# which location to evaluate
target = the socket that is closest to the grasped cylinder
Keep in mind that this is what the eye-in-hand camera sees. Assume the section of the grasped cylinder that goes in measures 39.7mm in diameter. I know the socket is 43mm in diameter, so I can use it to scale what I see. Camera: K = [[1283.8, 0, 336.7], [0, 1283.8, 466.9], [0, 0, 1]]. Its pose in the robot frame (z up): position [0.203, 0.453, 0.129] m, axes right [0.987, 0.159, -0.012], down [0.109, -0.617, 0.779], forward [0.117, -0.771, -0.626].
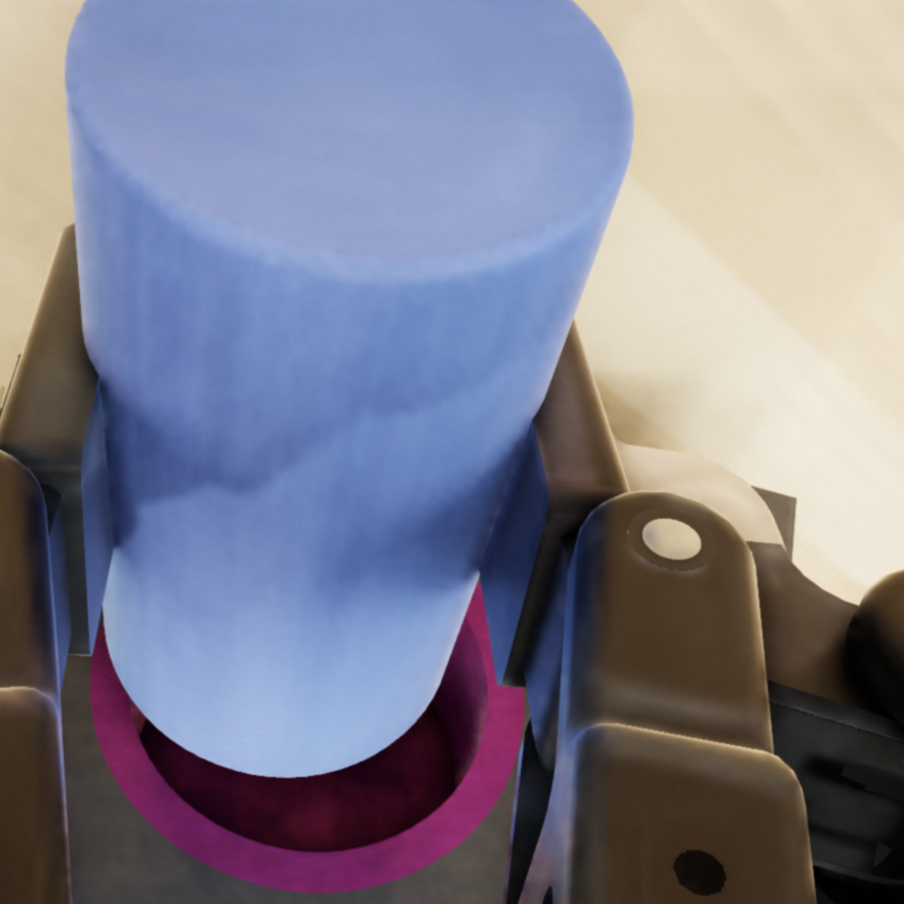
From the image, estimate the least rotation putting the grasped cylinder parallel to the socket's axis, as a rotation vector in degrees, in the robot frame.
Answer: [-3, 0, 1]

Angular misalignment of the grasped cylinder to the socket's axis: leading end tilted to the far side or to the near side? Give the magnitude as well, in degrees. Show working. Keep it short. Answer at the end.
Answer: Leading end at [279, 616]
50 mm back along its center line: [318, 318]
If it were straight, that would be at [311, 298]
The difference has a component of 19.0 px to the near side
At about 8.42 px/mm, that's 19.0 / 8.42 = 2.3 mm
Its rear end leans asin(2.3 / 50) = 3° that way, so its leading end points to the far side
So: far side, 3°

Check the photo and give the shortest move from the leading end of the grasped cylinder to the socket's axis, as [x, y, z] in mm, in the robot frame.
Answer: [4.3, 0.3, 2.2]

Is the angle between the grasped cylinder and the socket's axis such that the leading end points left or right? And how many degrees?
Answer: left, 1°

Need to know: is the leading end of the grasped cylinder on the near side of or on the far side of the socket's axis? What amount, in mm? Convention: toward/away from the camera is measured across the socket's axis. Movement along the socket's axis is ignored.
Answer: far side, 1.9 mm

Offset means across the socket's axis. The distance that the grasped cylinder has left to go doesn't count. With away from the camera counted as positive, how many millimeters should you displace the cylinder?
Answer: -1.9 mm
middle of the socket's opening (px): [310, 675]
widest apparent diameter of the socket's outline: 360 px
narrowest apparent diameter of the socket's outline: 320 px
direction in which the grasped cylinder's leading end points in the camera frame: [-0.10, 0.59, 0.80]
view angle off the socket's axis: 30°
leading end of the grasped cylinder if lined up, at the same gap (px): [316, 634]
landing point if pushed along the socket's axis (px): [274, 657]
